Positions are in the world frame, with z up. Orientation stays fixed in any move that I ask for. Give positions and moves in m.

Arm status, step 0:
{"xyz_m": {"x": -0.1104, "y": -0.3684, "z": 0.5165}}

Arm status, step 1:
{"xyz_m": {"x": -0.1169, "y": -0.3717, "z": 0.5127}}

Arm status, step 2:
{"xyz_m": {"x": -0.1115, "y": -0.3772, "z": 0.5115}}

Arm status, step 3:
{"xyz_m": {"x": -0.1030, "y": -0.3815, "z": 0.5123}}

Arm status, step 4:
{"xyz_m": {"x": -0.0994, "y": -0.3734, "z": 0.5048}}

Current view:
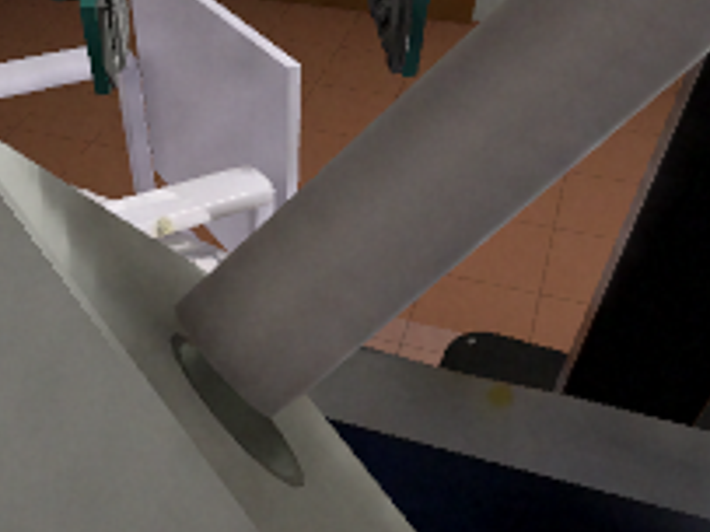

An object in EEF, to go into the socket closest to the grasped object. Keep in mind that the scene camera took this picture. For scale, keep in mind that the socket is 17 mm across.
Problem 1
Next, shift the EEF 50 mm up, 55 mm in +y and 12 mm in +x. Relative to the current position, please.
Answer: {"x": 0.0120, "y": 0.0550, "z": 0.0500}
